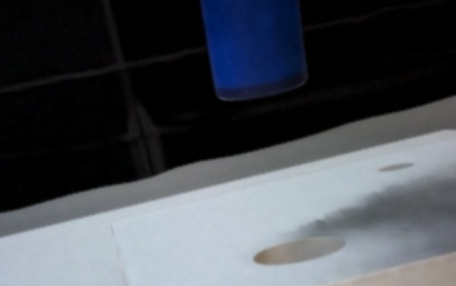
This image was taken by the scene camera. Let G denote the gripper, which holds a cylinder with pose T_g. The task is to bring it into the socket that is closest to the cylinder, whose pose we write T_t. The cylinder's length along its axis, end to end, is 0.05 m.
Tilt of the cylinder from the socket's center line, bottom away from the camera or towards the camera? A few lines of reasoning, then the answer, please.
If it were straight, the cylinder would be seen about 88° from end-on
It's seen about 80° from end-on
Its back end leans 88 - 80 = 8° towards the camera, so its bottom points away from the camera
=> Away

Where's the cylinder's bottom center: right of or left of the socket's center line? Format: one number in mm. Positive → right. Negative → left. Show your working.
Bottom at (261,89), socket at (298,250)
Gap along the axis ≈ 29.6 mm
Pushed straight in, it lands at (291,248)
Its miss has a component of 7.0 px left
Scale that way ≈ 5.49 px/mm
Offset = 7.0 / 5.49 = 1.3 mm
=> -1.3

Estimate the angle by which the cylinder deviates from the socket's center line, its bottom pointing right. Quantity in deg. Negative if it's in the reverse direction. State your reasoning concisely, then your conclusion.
Bottom at (261,89)
10 mm back along its center line: (253,30)
If it were straight, that would be at (251,31)
The difference has a component of 2.1 px right
At about 5.9 px/mm, that's 2.1 / 5.9 = 0.4 mm
Its back end leans asin(0.4 / 10) = 2° that way, so its bottom points left
=> -2
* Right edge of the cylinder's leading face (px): (308,80)
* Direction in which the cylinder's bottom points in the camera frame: [0.20, 0.90, 0.39]
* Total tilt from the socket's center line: 8°
